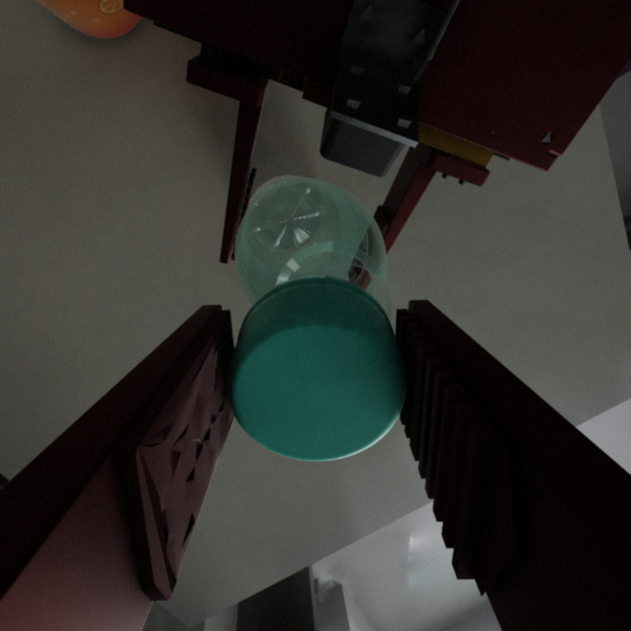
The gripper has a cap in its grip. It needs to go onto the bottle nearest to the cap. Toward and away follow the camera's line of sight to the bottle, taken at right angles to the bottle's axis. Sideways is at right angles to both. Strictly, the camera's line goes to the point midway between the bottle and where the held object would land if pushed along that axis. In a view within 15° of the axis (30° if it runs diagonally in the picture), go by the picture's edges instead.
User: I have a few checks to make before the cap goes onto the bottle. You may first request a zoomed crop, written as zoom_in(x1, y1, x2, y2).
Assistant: zoom_in(160, 130, 490, 460)
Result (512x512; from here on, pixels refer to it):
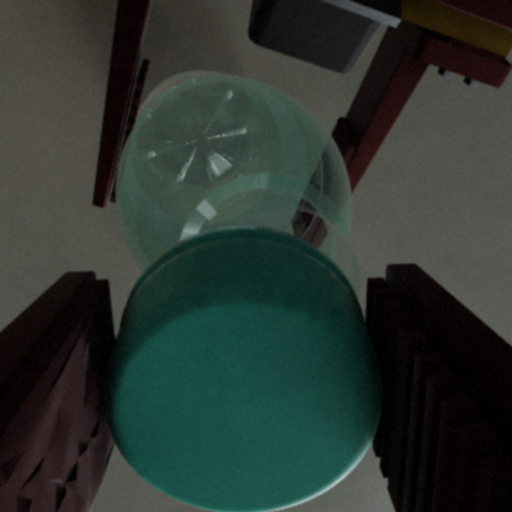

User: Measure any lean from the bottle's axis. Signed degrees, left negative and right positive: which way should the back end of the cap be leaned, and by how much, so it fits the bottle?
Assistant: +8°

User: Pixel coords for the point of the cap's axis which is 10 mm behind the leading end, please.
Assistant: (243, 379)

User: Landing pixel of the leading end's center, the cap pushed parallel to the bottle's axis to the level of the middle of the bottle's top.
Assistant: (220, 264)

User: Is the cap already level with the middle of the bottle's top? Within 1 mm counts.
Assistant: No

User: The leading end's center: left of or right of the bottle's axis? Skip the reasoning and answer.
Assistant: Left

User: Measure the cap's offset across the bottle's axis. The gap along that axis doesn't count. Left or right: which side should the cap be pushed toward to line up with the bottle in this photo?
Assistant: right

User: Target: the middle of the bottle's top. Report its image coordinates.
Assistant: (265, 261)

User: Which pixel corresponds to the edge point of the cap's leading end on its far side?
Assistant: (282, 427)

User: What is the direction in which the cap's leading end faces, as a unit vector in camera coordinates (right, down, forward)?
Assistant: [-0.01, -0.43, 0.90]

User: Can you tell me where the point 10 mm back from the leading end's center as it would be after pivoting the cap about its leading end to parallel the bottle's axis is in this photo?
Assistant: (253, 373)
